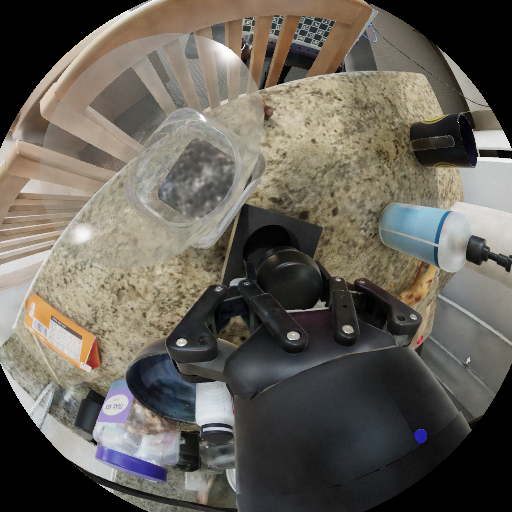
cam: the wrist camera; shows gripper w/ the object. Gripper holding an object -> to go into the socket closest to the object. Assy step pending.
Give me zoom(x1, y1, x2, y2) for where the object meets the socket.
zoom(210, 210, 340, 340)
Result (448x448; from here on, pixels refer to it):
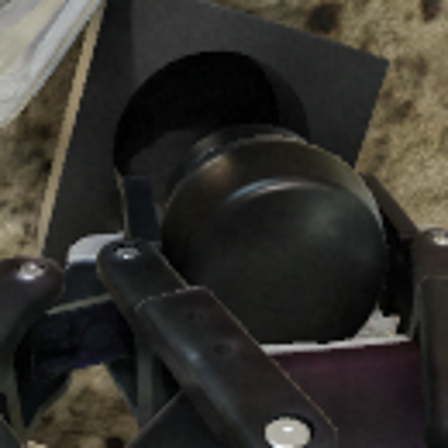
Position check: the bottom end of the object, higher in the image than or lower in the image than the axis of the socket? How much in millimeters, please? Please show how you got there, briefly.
Leading end at (249, 208), socket at (214, 152)
Gap along the axis ≈ 2.7 mm
Pushed straight in, it lands at (246, 204)
Its miss has a component of 54.3 px toward the bottom of the picture
Scale that way ≈ 3.56 px/mm
Offset = 54.3 / 3.56 = 15.3 mm
=> 15.3 mm lower
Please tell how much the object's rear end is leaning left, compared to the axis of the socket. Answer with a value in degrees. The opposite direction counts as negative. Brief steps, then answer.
Leading end at (249, 208)
30 mm back along its center line: (272, 254)
If it were straight, that would be at (284, 255)
The difference has a component of 12.4 px left
At about 4.18 px/mm, that's 12.4 / 4.18 = 3.0 mm
Its rear end leans asin(3.0 / 30) = 6° that way, so its leading end points right
=> 6
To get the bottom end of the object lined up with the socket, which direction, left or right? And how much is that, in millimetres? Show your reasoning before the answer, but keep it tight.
Leading end at (249, 208), socket at (214, 152)
Gap along the axis ≈ 2.7 mm
Pushed straight in, it lands at (246, 204)
Its miss has a component of 33.5 px right
Scale that way ≈ 3.63 px/mm
Offset = 33.5 / 3.63 = 9.2 mm
=> 9.2 mm left
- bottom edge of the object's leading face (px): (245, 286)
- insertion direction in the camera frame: [-0.15, -0.29, 0.95]
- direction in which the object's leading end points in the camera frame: [-0.05, -0.28, 0.96]
